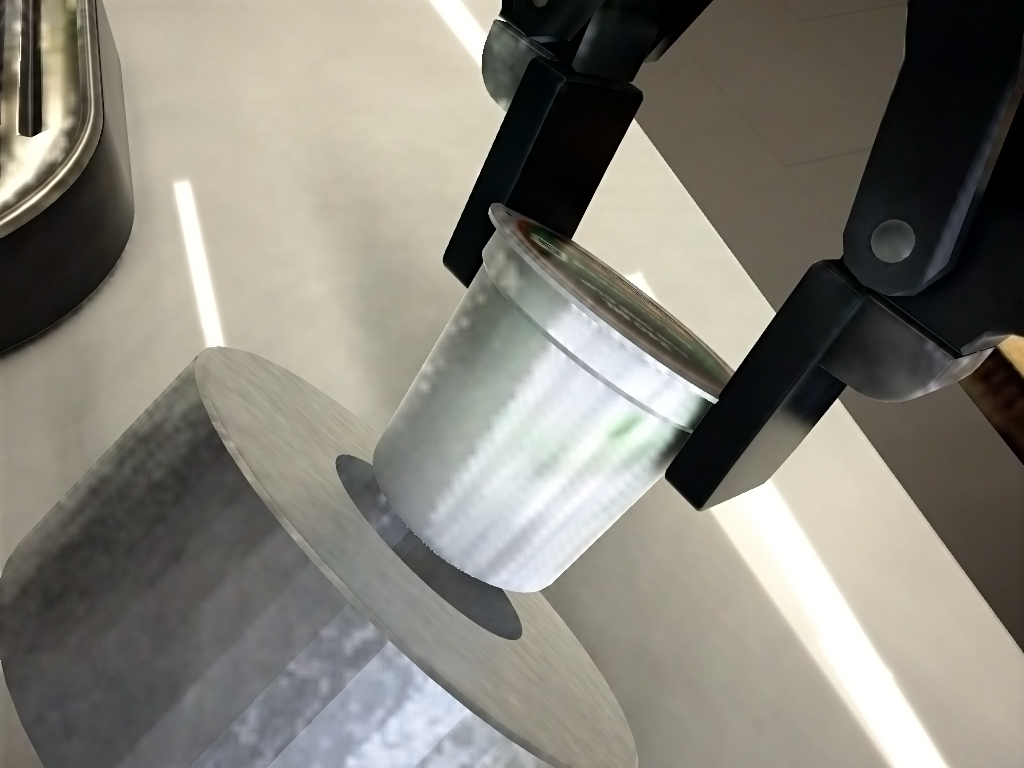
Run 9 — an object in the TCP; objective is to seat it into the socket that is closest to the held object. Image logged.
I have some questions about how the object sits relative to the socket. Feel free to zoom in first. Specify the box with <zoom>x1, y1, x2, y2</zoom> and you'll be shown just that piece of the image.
<zoom>210, 120, 840, 750</zoom>
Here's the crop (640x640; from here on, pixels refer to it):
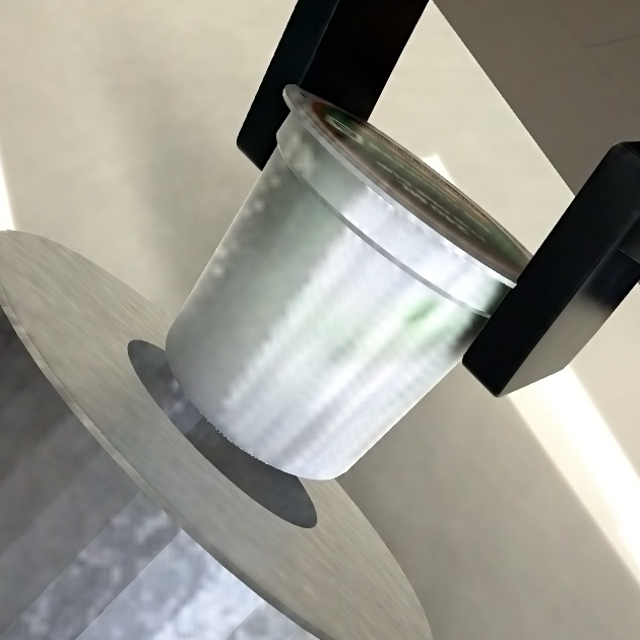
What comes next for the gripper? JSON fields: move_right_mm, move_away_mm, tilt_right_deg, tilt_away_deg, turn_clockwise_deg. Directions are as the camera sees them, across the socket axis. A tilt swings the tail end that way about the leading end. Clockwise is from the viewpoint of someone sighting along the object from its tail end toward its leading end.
{"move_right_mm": -0.5, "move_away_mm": -0.6, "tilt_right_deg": 6, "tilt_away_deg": 15, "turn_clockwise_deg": 0}
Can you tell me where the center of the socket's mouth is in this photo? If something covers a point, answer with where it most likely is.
[224, 430]
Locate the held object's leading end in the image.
[254, 403]
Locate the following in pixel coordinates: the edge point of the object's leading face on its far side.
[281, 372]
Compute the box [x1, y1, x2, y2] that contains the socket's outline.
[128, 339, 316, 528]
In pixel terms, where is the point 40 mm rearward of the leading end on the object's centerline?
[406, 209]
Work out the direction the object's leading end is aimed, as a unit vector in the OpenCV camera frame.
[-0.58, 0.76, 0.28]
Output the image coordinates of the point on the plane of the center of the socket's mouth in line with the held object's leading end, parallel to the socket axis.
[227, 431]
